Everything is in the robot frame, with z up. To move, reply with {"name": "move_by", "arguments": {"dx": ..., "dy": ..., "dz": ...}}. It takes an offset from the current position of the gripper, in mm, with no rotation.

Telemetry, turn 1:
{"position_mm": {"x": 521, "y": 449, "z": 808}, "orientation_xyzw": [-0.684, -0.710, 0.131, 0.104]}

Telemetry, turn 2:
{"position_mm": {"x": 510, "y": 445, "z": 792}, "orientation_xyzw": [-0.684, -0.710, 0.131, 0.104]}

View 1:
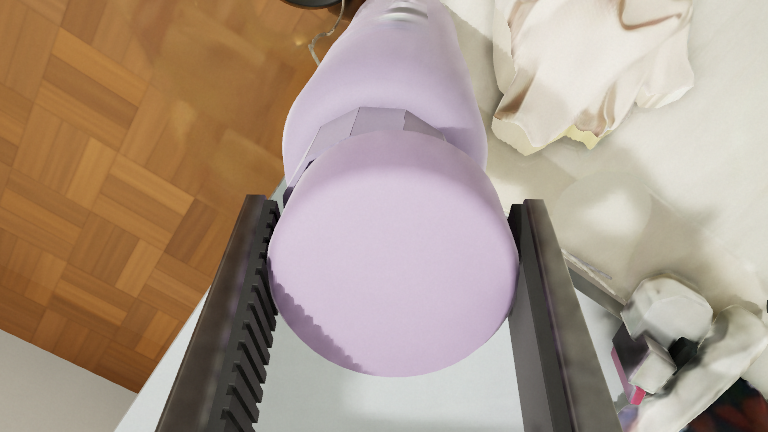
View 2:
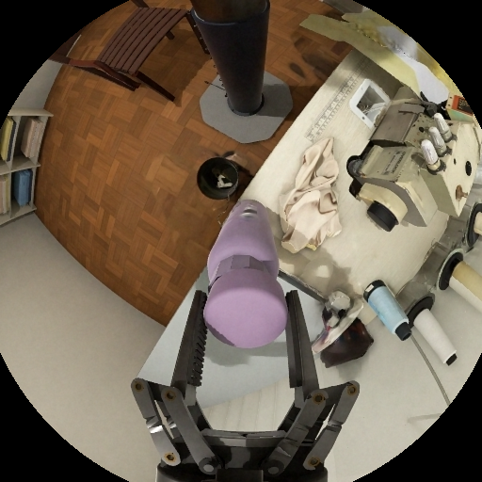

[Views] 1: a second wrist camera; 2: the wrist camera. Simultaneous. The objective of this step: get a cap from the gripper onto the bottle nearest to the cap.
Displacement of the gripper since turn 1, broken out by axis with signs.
{"x": -11, "y": -4, "z": -16}
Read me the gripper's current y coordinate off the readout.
445 mm
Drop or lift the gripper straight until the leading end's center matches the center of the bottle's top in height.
{"name": "move_by", "arguments": {"dx": 0, "dy": 0, "dz": -3}}
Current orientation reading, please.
[-0.684, -0.710, 0.131, 0.104]
